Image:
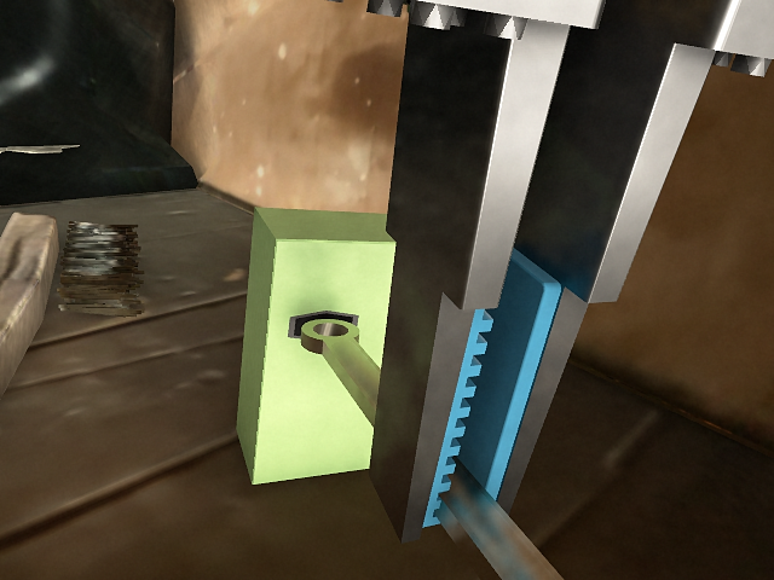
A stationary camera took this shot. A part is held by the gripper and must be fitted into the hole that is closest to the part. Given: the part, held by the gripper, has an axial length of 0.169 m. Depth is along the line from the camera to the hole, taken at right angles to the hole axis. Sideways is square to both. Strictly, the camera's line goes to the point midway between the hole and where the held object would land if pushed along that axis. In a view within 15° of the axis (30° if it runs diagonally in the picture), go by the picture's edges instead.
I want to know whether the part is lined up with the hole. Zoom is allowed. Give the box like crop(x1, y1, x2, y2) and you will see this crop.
crop(250, 230, 490, 470)
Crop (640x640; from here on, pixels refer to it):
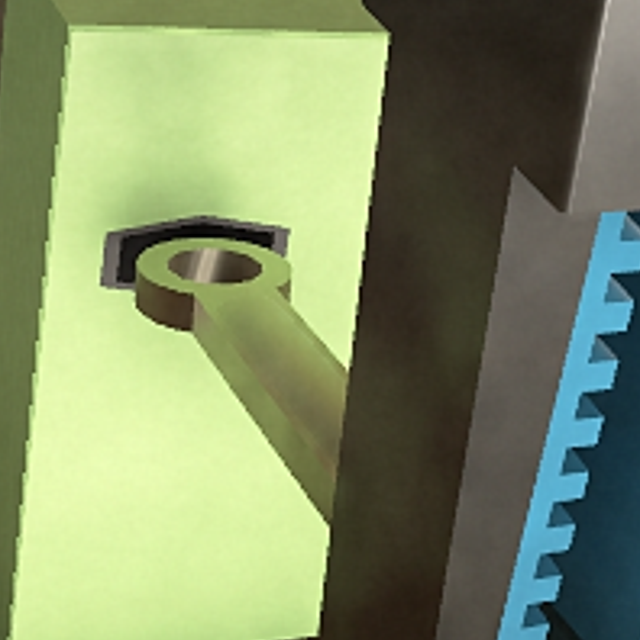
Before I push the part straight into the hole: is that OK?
Not yet. Swing the part's rear end 2.7 degrees to the left and 4.9 degrees away from the viewer, pivoting on its leading end. Shift the part 7.0 mm away from the viewer. Then guide it straight in.
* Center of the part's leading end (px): [191, 256]
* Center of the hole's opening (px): [196, 257]
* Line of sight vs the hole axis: 32.7 degrees
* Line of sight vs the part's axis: 27.8 degrees
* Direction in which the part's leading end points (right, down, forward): [-0.38, -0.32, 0.87]
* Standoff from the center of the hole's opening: 10.3 mm
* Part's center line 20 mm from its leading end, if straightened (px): [247, 345]
